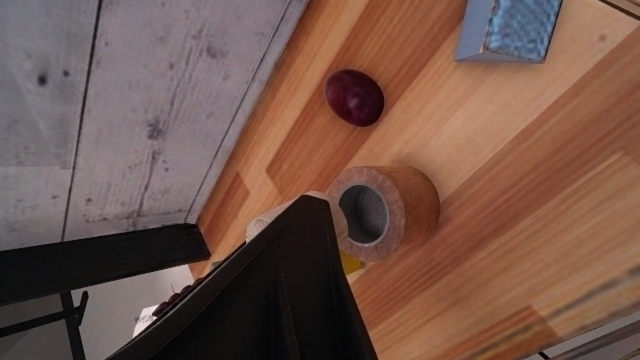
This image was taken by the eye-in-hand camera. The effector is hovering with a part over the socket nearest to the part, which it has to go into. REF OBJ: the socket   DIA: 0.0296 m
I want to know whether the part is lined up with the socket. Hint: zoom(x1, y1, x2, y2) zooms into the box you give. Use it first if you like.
zoom(270, 140, 410, 280)
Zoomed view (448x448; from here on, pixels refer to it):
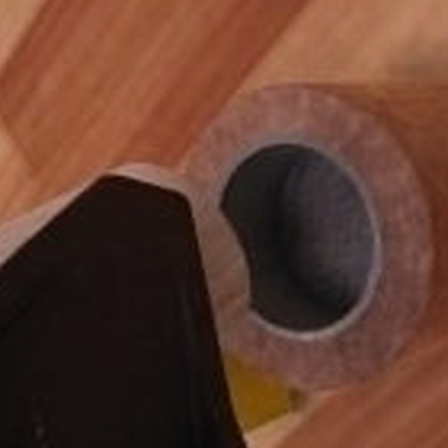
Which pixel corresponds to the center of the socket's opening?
(290, 237)
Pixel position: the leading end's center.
(165, 261)
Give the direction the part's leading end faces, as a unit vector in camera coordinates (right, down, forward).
[0.62, -0.30, 0.72]
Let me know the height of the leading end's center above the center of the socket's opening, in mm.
29.8
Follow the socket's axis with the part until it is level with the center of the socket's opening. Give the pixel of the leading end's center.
(292, 232)
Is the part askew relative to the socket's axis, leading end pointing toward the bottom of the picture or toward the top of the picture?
up
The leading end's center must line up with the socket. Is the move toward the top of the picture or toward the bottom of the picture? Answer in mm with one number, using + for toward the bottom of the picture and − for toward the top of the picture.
0.7
